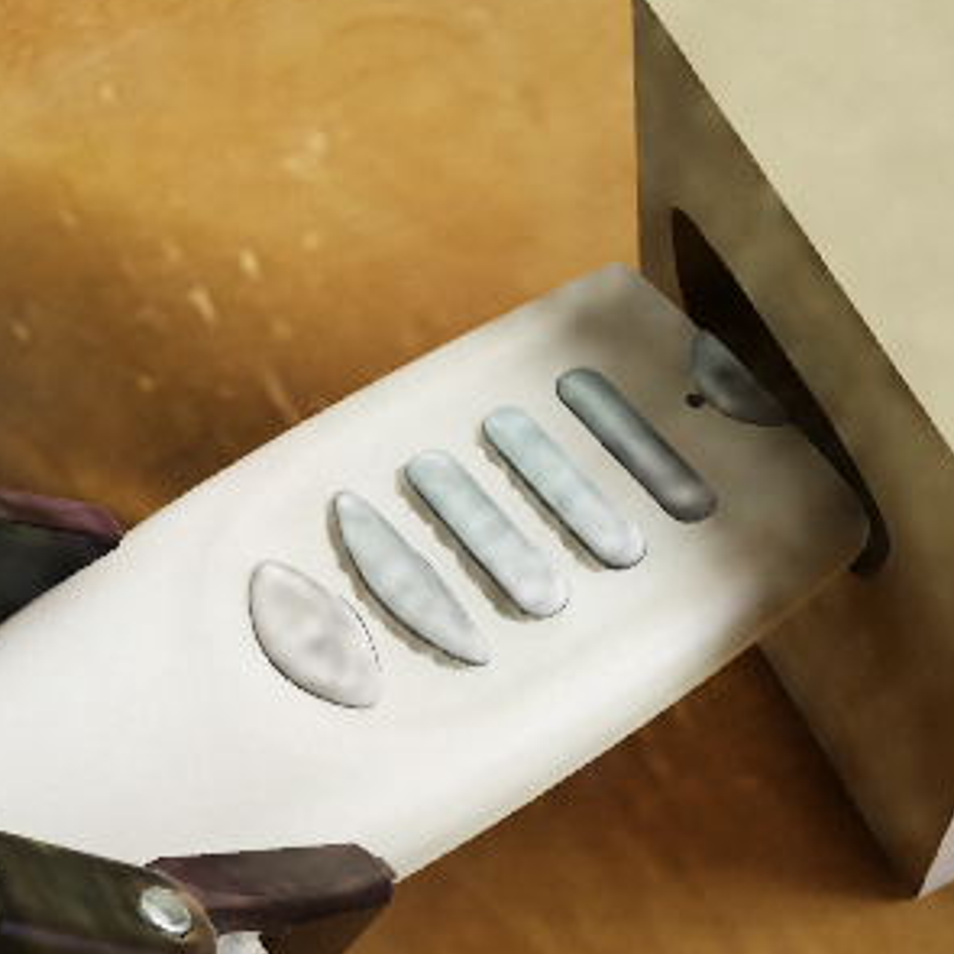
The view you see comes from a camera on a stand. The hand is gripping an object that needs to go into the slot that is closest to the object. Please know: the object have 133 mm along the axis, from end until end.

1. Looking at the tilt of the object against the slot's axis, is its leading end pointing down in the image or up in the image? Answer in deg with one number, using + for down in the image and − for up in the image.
-6
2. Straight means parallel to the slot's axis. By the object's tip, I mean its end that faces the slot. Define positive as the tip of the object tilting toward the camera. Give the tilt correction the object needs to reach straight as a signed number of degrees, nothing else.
15
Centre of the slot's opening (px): (773, 400)
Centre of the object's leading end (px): (733, 418)
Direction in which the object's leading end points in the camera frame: [0.77, -0.53, 0.36]
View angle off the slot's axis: 73°
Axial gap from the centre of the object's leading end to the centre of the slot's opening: 6 mm
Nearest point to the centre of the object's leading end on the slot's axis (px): (733, 420)
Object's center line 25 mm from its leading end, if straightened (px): (550, 507)
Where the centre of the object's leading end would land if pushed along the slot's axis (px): (774, 398)
